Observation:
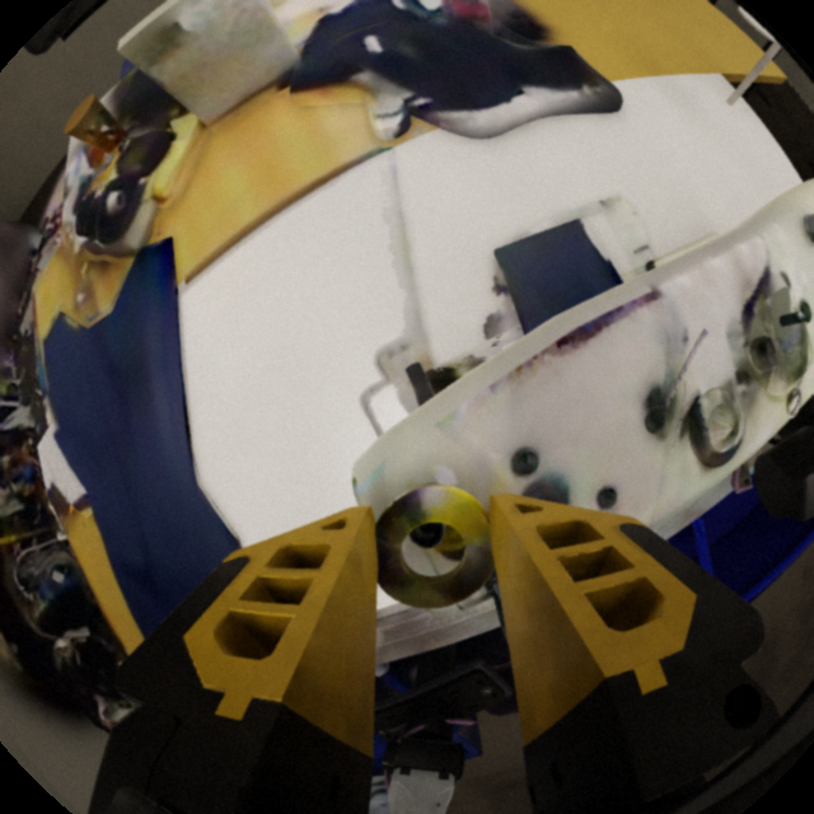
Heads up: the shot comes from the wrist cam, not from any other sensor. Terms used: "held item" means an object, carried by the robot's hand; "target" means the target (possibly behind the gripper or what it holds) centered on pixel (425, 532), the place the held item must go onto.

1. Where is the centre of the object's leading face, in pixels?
[432, 547]

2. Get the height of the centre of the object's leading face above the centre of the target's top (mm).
5.4

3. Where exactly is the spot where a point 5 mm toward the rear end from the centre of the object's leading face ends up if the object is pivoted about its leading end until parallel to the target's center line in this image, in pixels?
[430, 554]

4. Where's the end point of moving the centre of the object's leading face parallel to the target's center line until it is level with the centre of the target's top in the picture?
[433, 539]

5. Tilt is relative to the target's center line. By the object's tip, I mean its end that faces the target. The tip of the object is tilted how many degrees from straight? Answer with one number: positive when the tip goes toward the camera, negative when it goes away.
-4°

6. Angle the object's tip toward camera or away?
toward

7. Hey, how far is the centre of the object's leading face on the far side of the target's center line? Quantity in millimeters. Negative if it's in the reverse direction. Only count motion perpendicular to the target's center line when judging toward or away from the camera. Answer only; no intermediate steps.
1.9

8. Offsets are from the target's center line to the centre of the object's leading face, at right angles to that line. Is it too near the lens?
No
